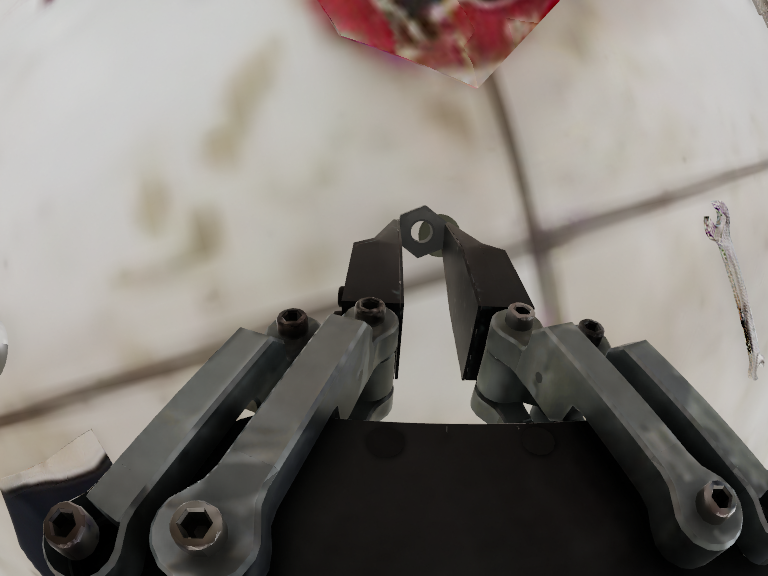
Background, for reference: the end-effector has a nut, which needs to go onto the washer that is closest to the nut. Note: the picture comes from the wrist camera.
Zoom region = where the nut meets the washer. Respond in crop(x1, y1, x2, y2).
crop(360, 130, 510, 280)
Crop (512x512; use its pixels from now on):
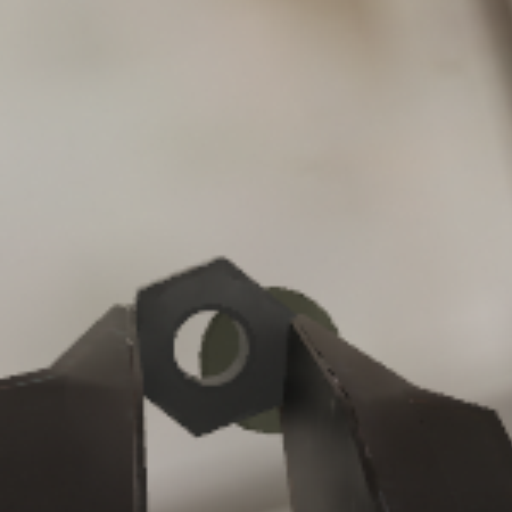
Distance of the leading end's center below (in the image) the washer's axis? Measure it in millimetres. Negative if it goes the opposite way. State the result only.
-2
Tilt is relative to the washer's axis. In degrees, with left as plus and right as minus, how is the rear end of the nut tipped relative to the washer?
+8°
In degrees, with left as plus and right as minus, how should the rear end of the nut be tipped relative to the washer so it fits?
-8°
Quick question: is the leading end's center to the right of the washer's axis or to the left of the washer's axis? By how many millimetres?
10 mm left
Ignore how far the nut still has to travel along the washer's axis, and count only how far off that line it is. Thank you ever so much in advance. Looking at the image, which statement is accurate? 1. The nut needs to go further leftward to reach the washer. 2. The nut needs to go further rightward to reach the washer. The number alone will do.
2
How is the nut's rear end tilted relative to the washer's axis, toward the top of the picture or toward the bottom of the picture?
Down
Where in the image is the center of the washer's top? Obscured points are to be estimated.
[275, 360]
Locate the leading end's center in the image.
[204, 341]
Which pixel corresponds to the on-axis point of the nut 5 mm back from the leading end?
[208, 346]
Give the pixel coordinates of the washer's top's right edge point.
[346, 361]
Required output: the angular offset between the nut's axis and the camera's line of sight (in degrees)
7
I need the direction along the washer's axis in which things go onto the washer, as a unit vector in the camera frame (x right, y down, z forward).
[-0.12, -0.13, 0.98]
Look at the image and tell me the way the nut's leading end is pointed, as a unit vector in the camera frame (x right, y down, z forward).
[0.01, -0.22, 0.97]
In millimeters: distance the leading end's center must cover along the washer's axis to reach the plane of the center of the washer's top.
10 mm
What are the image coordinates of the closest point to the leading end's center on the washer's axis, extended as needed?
[300, 360]
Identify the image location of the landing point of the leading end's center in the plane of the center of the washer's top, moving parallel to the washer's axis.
[185, 343]
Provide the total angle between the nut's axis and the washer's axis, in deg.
9
